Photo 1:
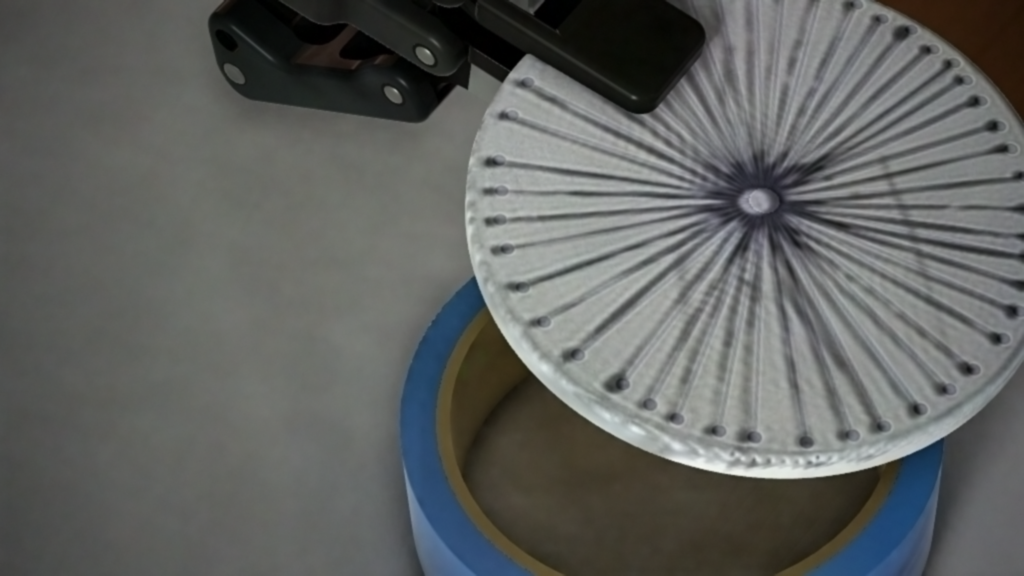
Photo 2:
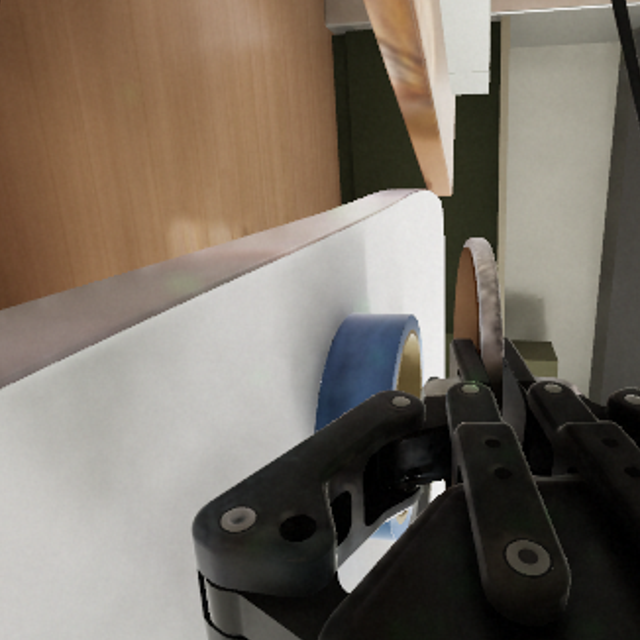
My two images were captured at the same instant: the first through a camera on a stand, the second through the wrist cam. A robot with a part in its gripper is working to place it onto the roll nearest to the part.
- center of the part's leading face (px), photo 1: (758, 225)
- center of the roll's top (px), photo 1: (670, 413)
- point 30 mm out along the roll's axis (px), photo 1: (669, 307)
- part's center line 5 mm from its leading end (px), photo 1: (761, 209)
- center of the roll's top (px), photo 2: (409, 421)
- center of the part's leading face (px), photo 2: (462, 364)
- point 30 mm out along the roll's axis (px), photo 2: (478, 425)
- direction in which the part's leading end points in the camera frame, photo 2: [-1.00, -0.01, 0.01]
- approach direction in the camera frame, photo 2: [-0.99, -0.03, 0.16]
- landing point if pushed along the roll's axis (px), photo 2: (407, 361)
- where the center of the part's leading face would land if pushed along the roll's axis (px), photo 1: (755, 306)

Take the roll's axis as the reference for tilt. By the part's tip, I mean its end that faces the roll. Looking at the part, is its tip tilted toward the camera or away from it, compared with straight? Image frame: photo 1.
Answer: away

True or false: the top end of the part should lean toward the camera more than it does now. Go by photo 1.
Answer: False

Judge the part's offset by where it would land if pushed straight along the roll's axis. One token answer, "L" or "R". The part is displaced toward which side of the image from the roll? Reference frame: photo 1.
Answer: R

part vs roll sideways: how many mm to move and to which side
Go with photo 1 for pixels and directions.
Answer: 14.9 mm, left

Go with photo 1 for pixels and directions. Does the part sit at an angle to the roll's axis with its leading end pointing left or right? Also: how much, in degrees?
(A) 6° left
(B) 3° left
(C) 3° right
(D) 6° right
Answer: A

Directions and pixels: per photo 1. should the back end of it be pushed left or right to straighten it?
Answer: left

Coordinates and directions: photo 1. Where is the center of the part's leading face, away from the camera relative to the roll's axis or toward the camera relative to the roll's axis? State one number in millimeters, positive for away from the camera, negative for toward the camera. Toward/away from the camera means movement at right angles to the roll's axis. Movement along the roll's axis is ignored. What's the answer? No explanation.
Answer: 24.3

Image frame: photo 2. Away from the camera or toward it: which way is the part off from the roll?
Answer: toward

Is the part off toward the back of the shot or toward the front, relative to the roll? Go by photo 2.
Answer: Toward the front

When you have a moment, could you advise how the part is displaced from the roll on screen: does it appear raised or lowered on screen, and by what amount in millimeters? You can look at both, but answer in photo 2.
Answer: Raised, 25.1 mm

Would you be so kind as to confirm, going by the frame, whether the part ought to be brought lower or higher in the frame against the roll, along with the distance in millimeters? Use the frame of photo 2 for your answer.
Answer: Lower, 25.1 mm

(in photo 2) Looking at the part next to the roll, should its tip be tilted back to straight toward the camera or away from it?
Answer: Its tip should be tilted back away from the camera.

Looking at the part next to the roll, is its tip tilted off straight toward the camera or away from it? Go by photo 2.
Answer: Its tip is tilted off toward the camera.
